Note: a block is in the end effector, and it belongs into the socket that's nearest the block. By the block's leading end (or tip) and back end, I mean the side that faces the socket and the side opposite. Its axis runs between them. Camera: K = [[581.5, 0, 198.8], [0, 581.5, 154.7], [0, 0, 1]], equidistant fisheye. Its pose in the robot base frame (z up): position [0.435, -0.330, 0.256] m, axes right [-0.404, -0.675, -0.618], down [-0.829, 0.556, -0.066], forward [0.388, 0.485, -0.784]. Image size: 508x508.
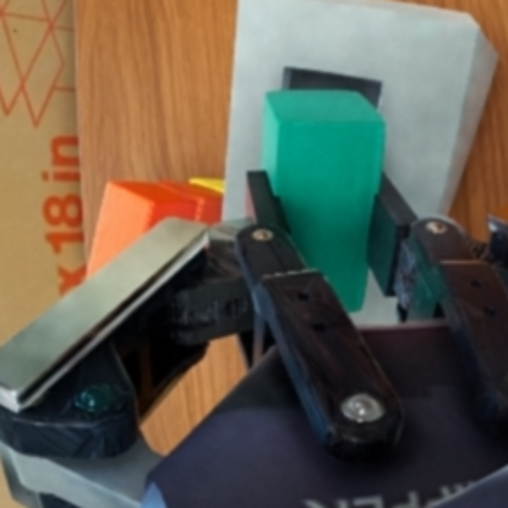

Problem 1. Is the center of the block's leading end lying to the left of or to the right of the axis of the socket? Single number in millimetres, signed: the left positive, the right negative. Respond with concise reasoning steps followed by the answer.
Leading end at [305, 182], socket at [319, 165]
Gap along the axis ≈ 12.2 mm
Pushed straight in, it lands at [311, 166]
Its miss has a component of 7.8 px to the left
Scale that way ≈ 3.02 px/mm
Offset = 7.8 / 3.02 = 2.6 mm
=> 2.6
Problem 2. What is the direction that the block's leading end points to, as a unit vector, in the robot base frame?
[0.67, 0.25, -0.70]
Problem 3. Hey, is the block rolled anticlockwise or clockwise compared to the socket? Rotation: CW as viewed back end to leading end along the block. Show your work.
Across its leading end, its midline runs from [259, 183] to [350, 181]
Matched to the socket, that would run from [259, 180] to [349, 184]
So it's rolled about 4° anticlockwise
=> anticlockwise
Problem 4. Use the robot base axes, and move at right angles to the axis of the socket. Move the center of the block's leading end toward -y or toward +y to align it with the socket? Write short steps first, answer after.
Move to the right ≈ 2.6 mm, along [-0.71, -0.54, -0.44]
Move further from the camera ≈ -1.6 mm, along [-0.46, 0.84, -0.29]
y: 2.6 × -0.54 + -1.6 × 0.84 = -2.7 mm
=> -y
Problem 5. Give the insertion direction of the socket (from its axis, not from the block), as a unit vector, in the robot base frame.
[0.53, 0.00, -0.85]
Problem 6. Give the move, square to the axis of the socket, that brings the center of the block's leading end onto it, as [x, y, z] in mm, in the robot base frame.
[-1.1, -2.7, -0.7]
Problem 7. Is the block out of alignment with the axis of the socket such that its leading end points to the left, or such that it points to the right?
left
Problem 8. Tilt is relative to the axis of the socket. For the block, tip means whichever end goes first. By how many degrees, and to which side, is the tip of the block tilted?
18° to the left
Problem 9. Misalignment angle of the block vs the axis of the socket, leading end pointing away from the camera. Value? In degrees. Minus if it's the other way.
6
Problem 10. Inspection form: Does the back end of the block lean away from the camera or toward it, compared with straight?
The back end leans 6° toward the camera.
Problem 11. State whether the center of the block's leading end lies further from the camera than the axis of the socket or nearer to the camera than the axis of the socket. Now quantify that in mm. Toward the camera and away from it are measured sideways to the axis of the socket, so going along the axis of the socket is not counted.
further, 1.6 mm
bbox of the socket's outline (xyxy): [263, 65, 384, 254]
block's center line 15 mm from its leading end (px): [314, 203]
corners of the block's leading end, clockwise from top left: [262, 89], [357, 89], [341, 261], [256, 264]
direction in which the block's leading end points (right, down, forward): [-0.01, -0.37, 0.93]
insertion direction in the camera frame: [0.31, -0.38, 0.87]
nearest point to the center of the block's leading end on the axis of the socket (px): [314, 180]
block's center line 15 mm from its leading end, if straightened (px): [297, 204]
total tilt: 19°
